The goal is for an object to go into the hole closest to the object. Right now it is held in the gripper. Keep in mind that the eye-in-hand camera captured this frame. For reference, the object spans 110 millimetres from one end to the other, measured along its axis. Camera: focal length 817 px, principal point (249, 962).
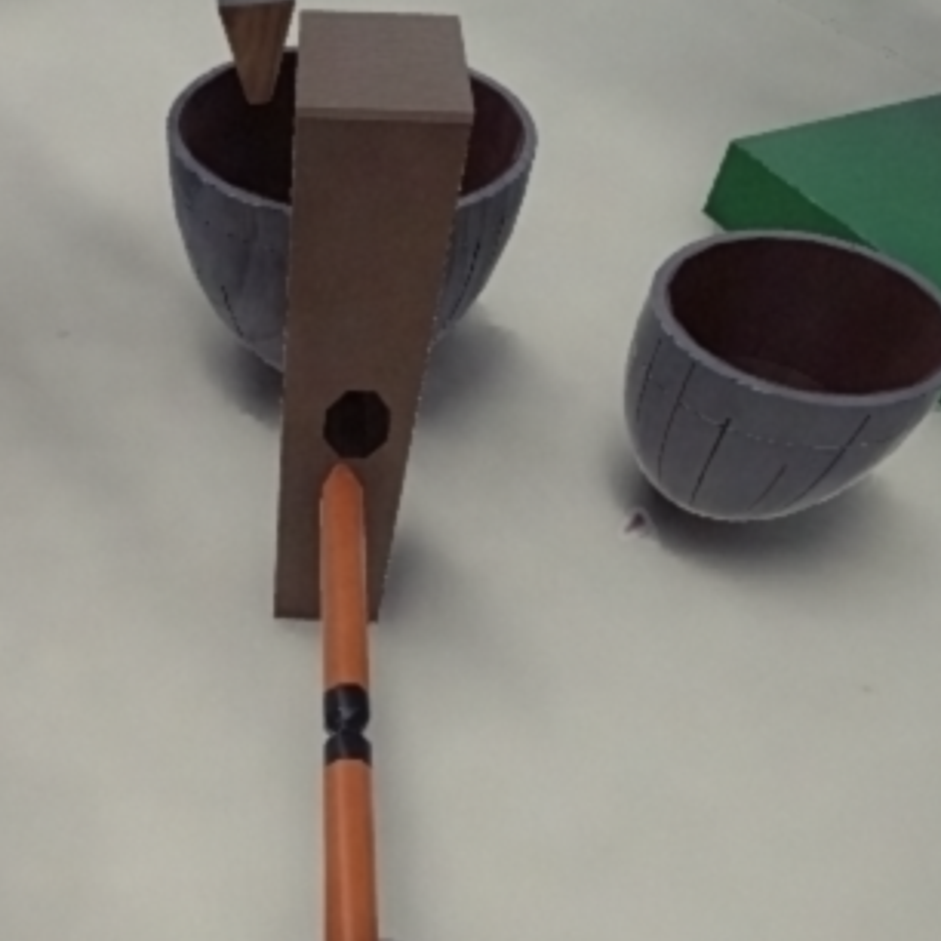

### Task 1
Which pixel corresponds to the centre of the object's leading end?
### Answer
(341, 470)

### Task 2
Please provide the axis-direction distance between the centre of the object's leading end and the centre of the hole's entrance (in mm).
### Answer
2.6

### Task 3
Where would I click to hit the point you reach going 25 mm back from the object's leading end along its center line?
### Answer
(343, 579)

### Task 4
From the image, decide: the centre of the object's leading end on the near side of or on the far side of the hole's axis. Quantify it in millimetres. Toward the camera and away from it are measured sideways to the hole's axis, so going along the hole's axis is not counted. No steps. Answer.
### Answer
5.6 mm to the far side

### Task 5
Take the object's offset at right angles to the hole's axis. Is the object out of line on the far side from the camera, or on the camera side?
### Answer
On the far side from the camera, 5.6 mm.

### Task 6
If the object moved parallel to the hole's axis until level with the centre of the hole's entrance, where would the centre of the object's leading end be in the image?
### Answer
(341, 460)

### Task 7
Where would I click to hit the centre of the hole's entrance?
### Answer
(357, 425)

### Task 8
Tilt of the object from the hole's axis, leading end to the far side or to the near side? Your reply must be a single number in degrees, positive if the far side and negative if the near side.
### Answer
-1

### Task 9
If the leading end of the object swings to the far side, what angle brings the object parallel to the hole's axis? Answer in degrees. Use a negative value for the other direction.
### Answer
1

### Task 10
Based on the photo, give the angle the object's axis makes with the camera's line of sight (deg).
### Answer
36

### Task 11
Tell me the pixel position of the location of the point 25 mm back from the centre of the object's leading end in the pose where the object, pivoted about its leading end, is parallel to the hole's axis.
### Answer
(341, 576)

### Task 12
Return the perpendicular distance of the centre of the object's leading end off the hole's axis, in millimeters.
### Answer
6.2
